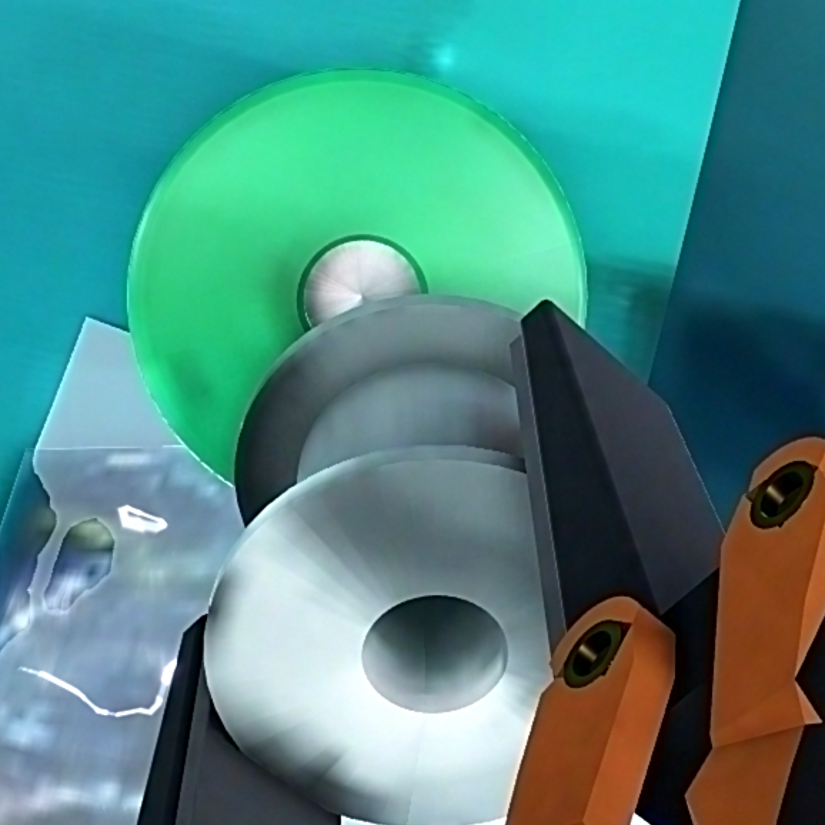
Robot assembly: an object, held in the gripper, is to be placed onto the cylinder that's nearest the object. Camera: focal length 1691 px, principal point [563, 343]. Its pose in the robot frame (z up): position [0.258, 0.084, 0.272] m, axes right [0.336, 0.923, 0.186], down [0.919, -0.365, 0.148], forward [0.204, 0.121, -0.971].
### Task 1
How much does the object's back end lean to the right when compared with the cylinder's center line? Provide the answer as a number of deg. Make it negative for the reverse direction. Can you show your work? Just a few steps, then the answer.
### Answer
Leading end at [430, 467]
30 mm back along its center line: [433, 603]
If it were straight, that would be at [459, 525]
The difference has a component of 24.9 px to the left
At about 8.79 px/mm, that's 24.9 / 8.79 = 2.8 mm
Its back end leans asin(2.8 / 30) = 5° that way, so its leading end points to the right
=> -5

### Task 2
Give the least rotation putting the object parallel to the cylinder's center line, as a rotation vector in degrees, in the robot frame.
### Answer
[-11, -15, 0]

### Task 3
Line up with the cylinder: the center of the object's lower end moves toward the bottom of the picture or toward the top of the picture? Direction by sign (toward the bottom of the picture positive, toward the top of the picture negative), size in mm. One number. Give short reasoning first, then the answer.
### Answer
Leading end at [430, 467], cylinder at [362, 300]
Gap along the axis ≈ 24.9 mm
Pushed straight on, it lands at [411, 429]
Its miss has a component of 130.6 px toward the bottom of the picture
Scale that way ≈ 6.9 px/mm
Offset = 130.6 / 6.9 = 18.9 mm
=> -18.9

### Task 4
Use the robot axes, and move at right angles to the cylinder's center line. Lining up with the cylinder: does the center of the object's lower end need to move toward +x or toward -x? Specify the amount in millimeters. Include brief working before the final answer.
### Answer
Move to the right ≈ -6.7 mm, along [0.34, 0.94, 0.00]
Move toward the bottom of the picture ≈ -18.9 mm, along [0.94, -0.34, 0.00]
x: -6.7 × 0.34 + -18.9 × 0.94 = -20.0 mm
=> 20.0 mm -x

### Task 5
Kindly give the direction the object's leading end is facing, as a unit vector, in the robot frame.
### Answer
[-0.26, 0.20, -0.94]

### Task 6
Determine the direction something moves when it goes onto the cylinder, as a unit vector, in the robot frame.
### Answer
[0.00, 0.00, -1.00]

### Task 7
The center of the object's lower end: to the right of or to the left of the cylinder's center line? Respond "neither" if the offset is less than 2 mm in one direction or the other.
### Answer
right

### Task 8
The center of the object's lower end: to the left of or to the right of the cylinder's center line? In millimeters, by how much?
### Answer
6.7 mm right

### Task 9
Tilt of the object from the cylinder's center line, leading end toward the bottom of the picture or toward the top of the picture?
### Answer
up

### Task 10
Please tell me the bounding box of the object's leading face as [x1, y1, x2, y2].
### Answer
[236, 295, 620, 622]

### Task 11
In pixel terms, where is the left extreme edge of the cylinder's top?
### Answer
[124, 305]

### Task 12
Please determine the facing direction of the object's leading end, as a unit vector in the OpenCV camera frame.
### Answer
[-0.08, -0.45, 0.89]

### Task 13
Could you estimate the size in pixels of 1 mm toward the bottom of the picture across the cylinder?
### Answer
7.0

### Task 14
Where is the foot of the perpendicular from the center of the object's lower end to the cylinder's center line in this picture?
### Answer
[376, 324]
